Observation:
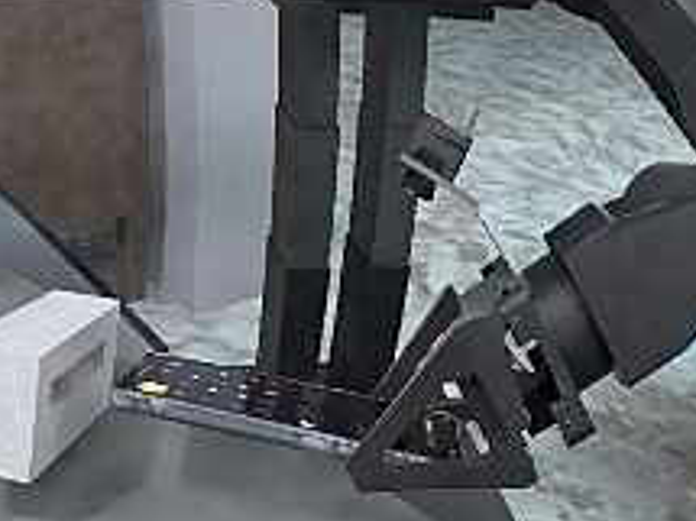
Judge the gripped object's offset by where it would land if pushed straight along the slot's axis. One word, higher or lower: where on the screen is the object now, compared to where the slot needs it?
higher
